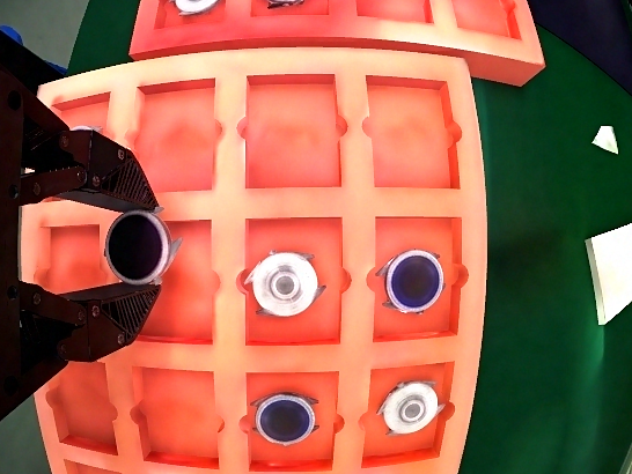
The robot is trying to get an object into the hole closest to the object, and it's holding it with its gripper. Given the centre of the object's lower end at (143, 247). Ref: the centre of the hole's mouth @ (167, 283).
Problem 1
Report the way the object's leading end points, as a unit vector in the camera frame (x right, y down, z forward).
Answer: [0.16, 0.05, 0.99]
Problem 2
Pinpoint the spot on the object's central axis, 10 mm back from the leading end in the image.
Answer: (134, 247)
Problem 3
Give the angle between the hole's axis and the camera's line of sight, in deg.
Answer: 22.2°
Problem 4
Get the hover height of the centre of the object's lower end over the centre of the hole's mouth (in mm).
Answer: 29.2 mm
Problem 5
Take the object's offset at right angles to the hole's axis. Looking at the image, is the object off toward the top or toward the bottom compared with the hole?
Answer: It's off toward the top of the image.
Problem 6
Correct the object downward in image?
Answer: Yes
